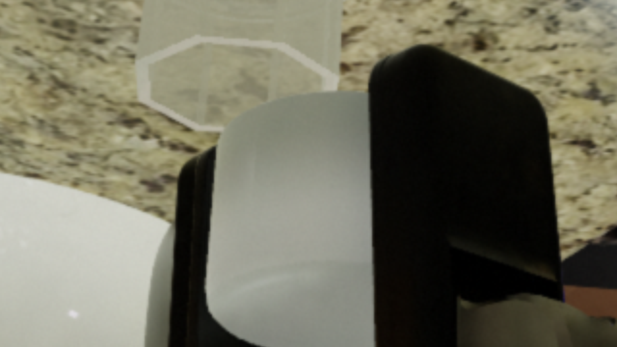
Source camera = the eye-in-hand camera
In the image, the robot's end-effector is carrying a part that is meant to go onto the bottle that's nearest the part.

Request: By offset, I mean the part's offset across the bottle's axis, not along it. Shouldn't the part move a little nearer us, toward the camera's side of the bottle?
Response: Yes
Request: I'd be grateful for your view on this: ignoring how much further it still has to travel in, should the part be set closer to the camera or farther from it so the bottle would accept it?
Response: closer
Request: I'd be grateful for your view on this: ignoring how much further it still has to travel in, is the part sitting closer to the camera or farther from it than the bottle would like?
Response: farther
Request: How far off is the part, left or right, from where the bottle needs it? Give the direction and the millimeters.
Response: 13.0 mm right
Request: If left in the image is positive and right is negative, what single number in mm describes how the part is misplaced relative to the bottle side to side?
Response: -13.0 mm
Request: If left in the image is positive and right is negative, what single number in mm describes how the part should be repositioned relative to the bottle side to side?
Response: +13.0 mm
